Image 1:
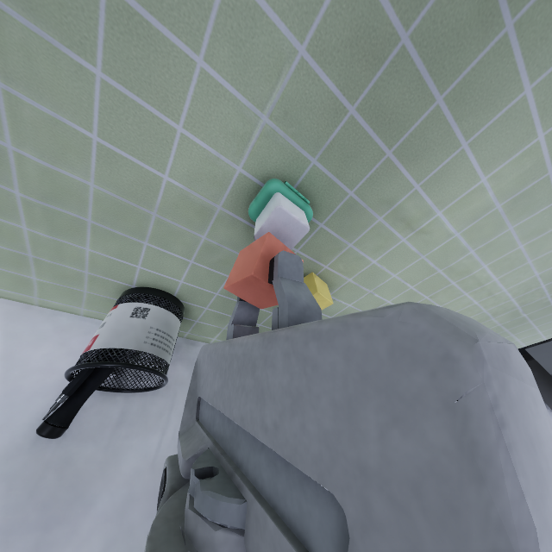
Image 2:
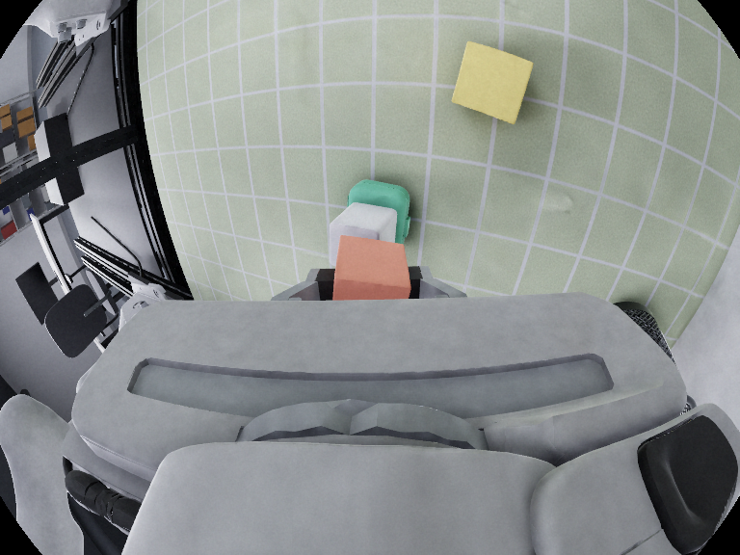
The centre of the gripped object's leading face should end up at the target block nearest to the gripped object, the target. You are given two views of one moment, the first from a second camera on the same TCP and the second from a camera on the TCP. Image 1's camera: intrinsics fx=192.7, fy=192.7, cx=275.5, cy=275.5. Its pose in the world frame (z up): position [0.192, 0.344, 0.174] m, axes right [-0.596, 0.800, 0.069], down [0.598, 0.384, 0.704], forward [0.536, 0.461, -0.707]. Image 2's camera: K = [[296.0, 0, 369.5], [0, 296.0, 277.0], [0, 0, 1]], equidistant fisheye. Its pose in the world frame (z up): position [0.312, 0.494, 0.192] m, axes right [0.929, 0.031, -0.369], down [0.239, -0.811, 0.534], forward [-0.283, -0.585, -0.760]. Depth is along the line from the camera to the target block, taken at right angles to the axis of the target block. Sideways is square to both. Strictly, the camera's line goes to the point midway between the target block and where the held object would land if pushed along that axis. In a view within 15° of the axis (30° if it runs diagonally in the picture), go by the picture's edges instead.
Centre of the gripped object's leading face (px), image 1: (271, 255)
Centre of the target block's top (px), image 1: (282, 233)
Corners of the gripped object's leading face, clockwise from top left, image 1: (240, 250), (268, 231), (304, 261), (273, 273)
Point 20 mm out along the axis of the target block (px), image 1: (284, 249)
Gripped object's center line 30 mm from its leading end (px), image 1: (260, 290)
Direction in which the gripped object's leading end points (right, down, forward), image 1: [0.23, -0.83, 0.52]
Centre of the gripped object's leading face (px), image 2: (368, 264)
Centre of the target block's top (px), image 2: (352, 249)
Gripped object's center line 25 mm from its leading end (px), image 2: (366, 295)
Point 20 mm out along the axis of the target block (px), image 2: (337, 266)
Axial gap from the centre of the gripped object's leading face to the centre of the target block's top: 10.8 mm
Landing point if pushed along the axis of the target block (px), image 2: (374, 255)
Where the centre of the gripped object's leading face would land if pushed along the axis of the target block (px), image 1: (270, 246)
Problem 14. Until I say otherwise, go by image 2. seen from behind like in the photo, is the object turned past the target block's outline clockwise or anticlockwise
clockwise
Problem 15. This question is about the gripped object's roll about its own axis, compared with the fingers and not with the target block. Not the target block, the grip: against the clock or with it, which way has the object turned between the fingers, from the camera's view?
with
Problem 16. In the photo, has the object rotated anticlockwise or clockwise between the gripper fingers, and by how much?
It has rotated 10° clockwise between the fingers.
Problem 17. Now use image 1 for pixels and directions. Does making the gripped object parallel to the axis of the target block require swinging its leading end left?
Yes
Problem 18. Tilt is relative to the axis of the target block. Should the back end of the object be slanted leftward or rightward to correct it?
It should be slanted rightward.
